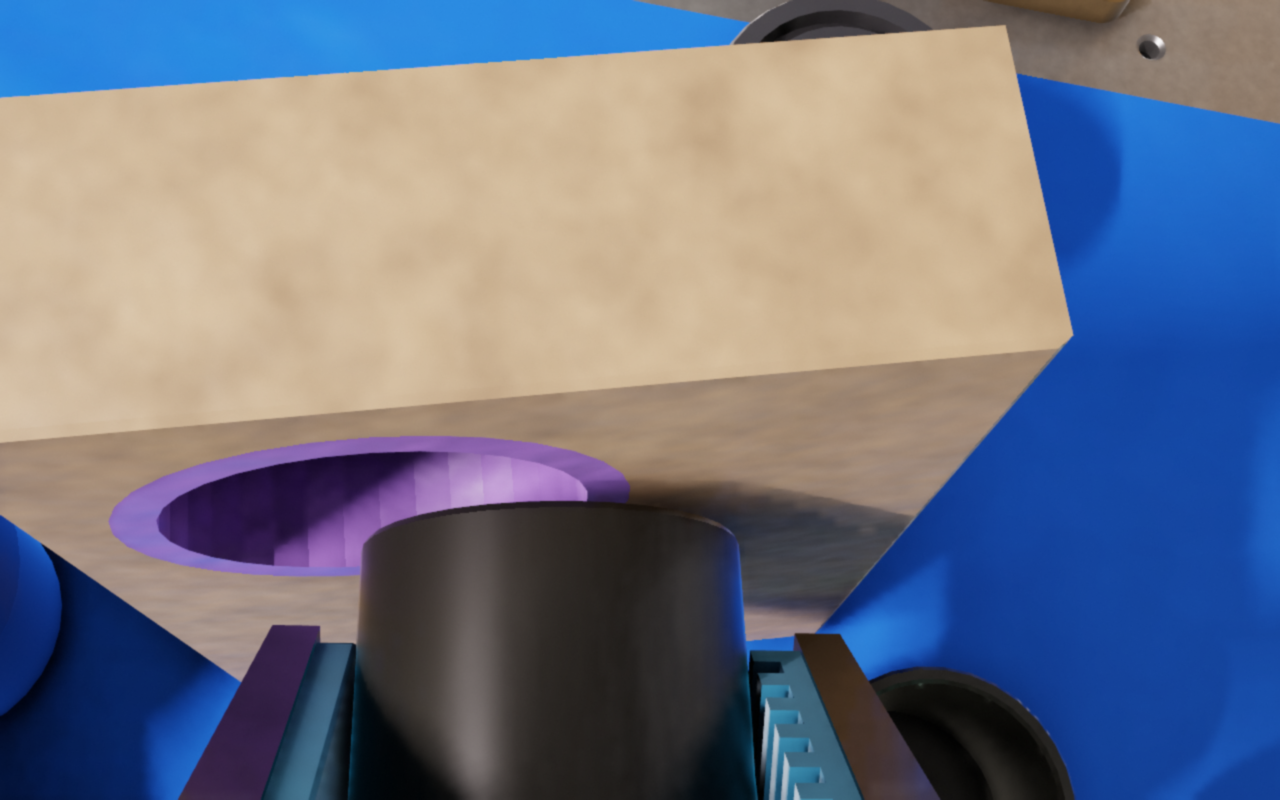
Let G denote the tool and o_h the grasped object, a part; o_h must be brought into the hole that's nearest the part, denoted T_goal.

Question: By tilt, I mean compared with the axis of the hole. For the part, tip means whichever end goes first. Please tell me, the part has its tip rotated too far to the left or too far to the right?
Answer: Too far to the right.

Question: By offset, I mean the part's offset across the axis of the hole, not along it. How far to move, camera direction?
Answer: 4.5 mm toward the camera.

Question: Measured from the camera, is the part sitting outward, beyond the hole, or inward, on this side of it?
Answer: Outward

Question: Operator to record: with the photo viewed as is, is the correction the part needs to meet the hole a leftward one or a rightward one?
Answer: Leftward
